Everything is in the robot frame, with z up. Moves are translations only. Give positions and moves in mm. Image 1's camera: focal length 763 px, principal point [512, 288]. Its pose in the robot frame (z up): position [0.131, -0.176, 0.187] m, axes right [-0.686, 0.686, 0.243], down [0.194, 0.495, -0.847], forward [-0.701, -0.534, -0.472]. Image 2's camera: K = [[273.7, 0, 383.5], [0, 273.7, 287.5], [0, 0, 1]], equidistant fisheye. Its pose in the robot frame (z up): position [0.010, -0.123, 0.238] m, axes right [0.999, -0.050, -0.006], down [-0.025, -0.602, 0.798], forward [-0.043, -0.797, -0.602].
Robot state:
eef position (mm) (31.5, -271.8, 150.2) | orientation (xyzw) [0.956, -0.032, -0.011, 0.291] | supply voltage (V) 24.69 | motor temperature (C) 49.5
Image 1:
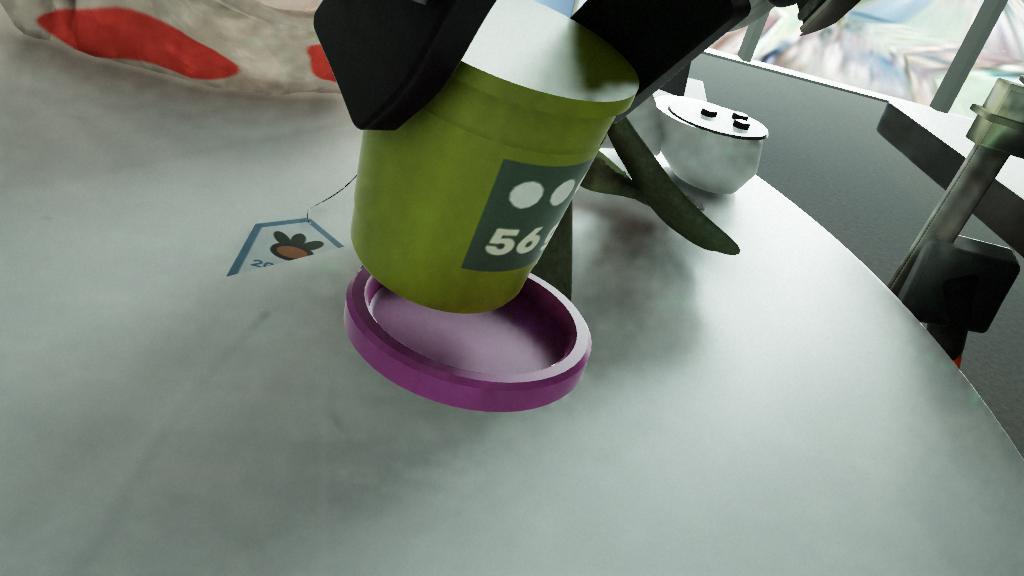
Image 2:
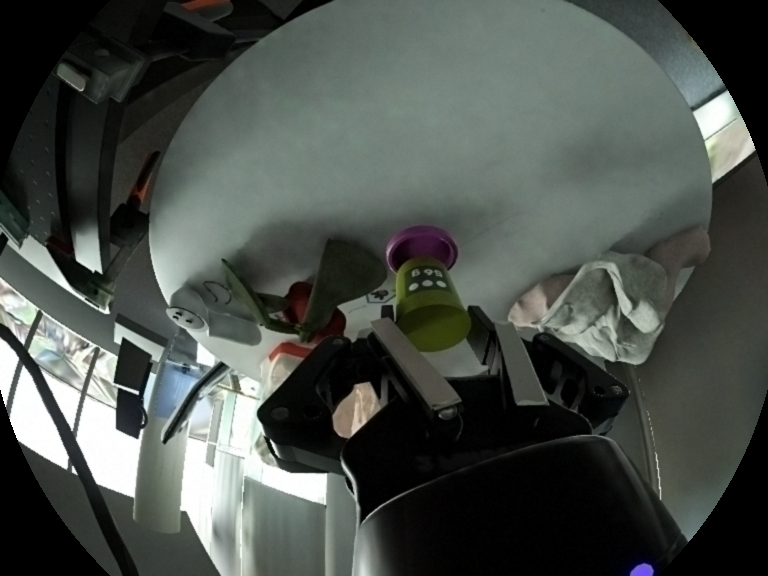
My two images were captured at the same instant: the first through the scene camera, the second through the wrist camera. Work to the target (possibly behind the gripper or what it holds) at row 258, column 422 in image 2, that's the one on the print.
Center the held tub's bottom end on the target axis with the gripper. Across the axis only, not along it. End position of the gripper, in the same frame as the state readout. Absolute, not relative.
(31.6, -258.9, 150.2)
